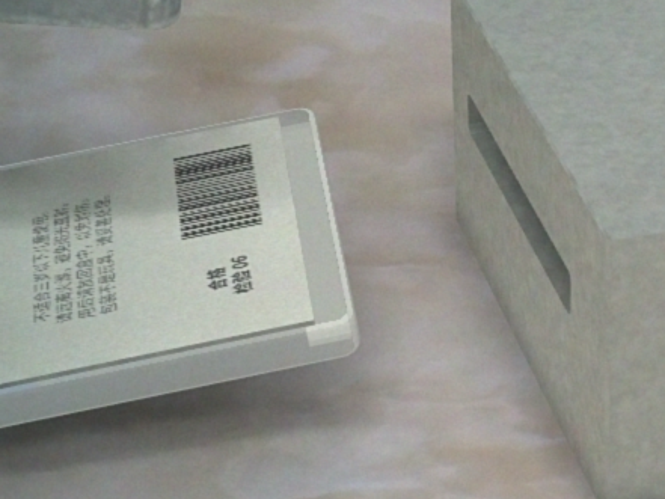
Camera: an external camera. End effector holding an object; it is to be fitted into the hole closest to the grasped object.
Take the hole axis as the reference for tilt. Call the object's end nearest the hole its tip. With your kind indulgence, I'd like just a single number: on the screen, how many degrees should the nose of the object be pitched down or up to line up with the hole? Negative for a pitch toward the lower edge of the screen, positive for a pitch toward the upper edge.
-3.1°
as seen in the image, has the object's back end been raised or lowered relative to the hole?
it's been lowered.
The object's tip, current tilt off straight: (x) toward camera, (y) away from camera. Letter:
x
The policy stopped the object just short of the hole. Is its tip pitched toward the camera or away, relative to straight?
Its tip is pitched toward the camera.
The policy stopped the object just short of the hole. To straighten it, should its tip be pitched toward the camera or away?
Its tip should be pitched away from the camera.
